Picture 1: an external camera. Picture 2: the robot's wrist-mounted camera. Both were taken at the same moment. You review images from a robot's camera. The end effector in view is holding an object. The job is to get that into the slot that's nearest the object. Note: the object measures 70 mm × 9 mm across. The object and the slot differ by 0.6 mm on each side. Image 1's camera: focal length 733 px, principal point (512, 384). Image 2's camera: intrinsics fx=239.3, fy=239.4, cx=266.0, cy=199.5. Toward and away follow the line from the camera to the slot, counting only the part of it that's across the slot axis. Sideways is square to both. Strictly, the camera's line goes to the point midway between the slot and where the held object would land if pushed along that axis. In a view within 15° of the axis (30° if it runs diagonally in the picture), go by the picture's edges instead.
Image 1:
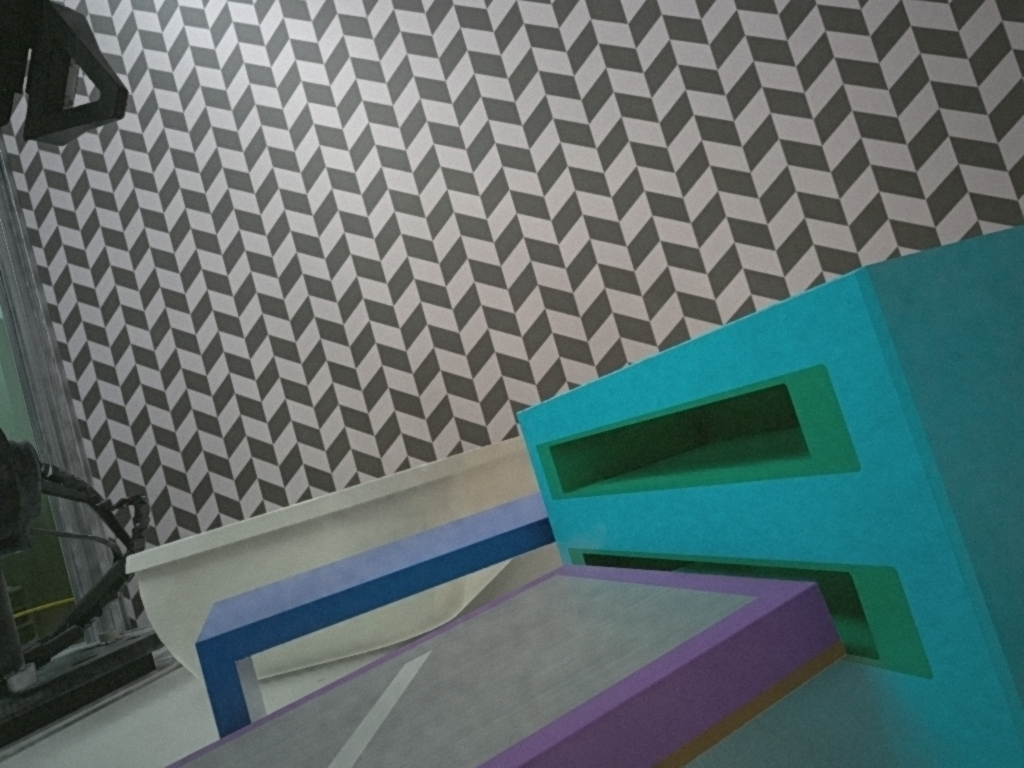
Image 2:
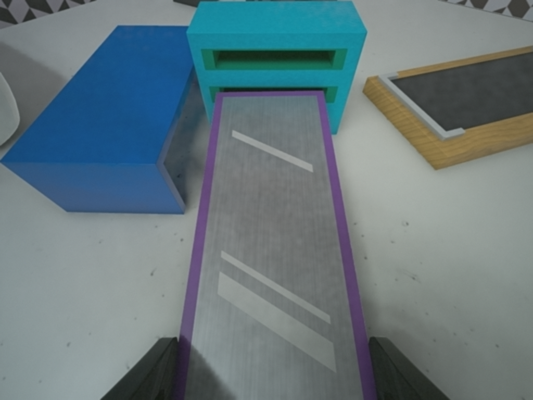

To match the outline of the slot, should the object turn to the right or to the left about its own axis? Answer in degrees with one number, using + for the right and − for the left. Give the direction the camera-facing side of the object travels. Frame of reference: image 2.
0.5

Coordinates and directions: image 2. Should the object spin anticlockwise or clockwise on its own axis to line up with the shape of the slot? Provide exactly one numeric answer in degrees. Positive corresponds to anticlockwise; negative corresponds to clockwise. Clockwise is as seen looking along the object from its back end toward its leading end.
-0.5

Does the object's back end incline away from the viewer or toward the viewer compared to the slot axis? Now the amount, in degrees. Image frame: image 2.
Away, 4.8 degrees

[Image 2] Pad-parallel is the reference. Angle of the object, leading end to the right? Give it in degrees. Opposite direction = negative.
-0.3

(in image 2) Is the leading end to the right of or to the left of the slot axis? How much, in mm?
Left, 2.3 mm

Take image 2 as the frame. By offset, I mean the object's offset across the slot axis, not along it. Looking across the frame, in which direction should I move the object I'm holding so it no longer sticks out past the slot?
To the right.

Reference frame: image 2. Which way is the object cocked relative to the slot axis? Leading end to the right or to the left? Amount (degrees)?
Left, 0.7 degrees

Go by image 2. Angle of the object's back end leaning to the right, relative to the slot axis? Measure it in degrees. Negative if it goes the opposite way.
0.7
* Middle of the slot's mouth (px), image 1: (688, 591)
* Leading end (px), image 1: (669, 596)
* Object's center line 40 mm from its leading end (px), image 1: (444, 723)
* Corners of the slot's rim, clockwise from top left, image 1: (582, 553), (850, 572), (880, 660), (597, 602)
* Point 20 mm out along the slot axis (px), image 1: (580, 639)
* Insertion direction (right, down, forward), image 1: [0.89, -0.25, 0.38]
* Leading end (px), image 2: (269, 97)
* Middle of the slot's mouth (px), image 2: (273, 94)
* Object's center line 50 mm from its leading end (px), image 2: (270, 155)
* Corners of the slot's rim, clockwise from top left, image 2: (219, 87), (327, 87), (324, 101), (221, 101)
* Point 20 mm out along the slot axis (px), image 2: (273, 113)
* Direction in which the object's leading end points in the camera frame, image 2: [0.00, -0.88, 0.48]
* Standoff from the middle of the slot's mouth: 2.3 mm
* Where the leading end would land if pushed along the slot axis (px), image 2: (269, 95)
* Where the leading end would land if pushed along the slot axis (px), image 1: (680, 591)

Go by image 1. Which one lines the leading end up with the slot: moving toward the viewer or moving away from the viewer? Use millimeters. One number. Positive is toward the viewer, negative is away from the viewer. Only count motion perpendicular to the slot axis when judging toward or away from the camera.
2.2

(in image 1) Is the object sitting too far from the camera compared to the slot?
Yes
